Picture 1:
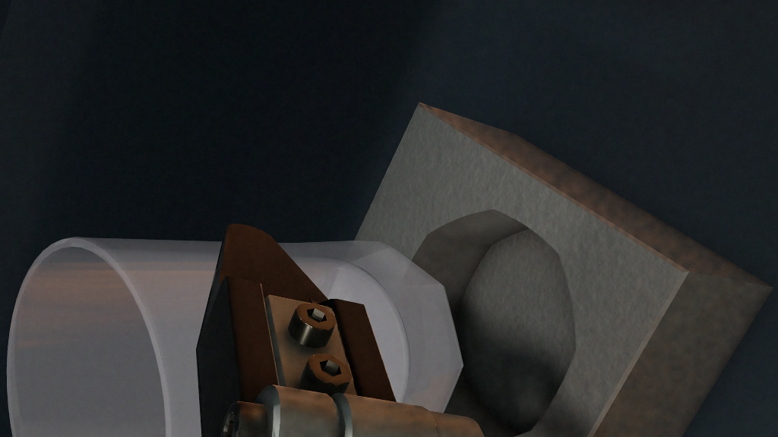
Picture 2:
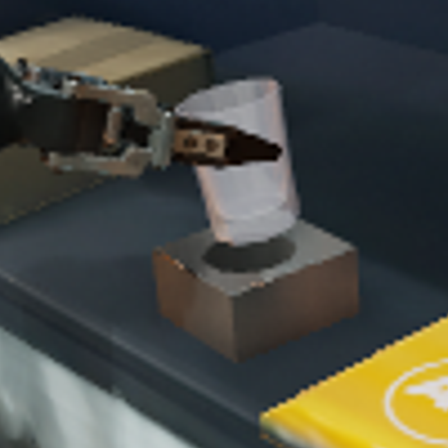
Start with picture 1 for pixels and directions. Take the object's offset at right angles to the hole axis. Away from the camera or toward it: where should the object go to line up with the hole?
Toward it

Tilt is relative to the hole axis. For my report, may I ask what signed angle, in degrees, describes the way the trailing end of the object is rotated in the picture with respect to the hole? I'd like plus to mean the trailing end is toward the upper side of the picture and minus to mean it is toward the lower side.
-9°

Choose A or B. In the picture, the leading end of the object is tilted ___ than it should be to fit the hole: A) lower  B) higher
B

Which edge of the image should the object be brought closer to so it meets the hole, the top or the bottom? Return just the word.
top

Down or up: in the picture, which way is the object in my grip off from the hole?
down

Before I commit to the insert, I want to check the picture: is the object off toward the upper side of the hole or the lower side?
It's off toward the lower side in the picture.
